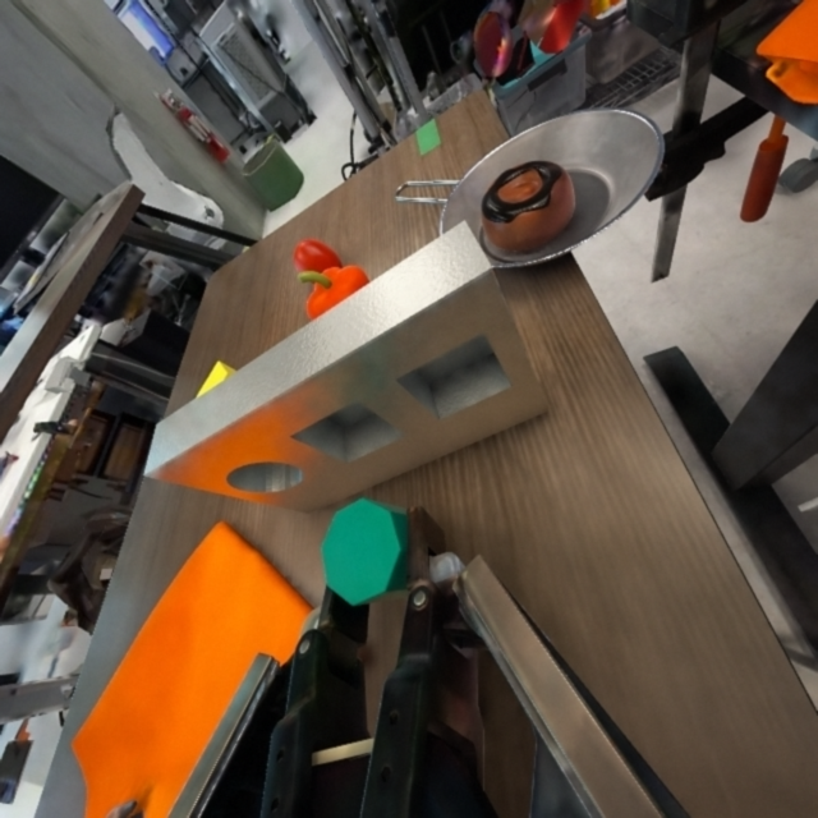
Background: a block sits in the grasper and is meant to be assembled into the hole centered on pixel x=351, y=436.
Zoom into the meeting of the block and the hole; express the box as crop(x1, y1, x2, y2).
crop(180, 360, 470, 650)
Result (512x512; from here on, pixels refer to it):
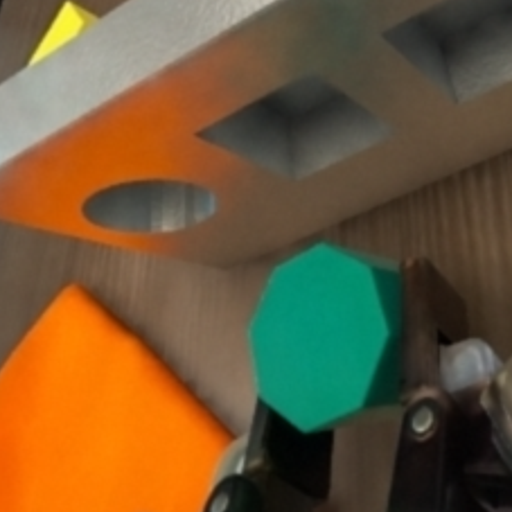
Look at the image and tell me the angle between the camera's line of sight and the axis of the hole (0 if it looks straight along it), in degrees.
59.3°
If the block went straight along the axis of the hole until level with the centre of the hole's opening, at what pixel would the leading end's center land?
[330, 163]
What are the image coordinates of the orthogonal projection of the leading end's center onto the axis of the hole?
[316, 243]
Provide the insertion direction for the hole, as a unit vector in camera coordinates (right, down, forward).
[-0.20, -0.81, 0.55]
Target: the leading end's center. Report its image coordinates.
[345, 265]
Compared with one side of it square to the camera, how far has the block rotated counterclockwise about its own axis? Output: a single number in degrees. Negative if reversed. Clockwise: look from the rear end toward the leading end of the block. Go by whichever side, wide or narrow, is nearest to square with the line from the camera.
31.4
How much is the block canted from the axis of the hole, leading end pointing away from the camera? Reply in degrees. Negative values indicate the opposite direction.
1.0
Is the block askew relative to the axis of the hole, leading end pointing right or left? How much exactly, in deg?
left, 5.6°
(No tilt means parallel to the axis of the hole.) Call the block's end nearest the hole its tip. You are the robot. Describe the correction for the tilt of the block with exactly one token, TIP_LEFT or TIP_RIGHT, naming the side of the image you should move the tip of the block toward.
TIP_RIGHT
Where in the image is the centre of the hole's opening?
[302, 133]
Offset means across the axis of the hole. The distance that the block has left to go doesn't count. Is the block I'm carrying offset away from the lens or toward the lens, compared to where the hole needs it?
It's offset away from the lens.
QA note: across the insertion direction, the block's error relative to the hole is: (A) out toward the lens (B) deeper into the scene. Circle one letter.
B
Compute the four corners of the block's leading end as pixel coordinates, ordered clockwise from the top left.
[268, 270], [326, 238], [410, 260], [360, 286]
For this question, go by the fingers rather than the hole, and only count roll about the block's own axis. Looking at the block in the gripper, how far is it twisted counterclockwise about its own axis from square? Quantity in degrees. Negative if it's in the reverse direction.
1.5
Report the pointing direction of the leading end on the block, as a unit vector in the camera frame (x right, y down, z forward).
[-0.29, -0.78, 0.55]
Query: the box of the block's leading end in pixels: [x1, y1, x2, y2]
[268, 238, 410, 286]
